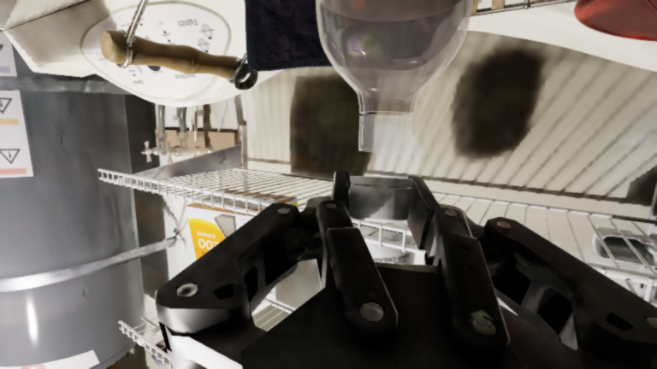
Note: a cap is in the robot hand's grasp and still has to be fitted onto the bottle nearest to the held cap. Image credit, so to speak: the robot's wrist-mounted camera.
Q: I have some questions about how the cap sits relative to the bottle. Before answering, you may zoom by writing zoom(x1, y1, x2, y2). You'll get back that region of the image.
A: zoom(320, 130, 440, 250)
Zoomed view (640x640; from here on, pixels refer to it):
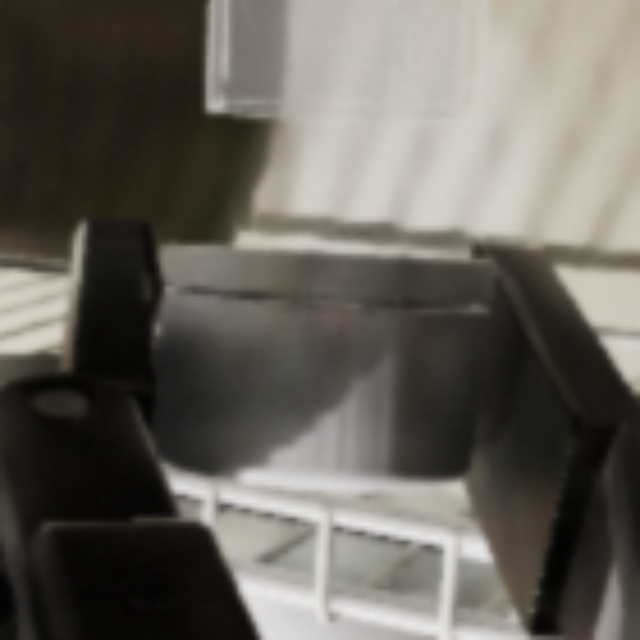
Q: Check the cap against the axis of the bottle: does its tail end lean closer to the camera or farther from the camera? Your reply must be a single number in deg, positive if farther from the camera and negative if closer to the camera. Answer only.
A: -9
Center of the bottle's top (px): (341, 111)
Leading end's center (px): (325, 252)
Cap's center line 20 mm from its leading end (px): (313, 462)
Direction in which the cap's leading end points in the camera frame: [0.05, -1.00, -0.04]
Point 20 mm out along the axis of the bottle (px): (329, 318)
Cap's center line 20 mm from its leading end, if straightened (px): (314, 456)
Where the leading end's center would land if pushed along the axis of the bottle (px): (333, 112)
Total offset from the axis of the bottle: 2.6 mm
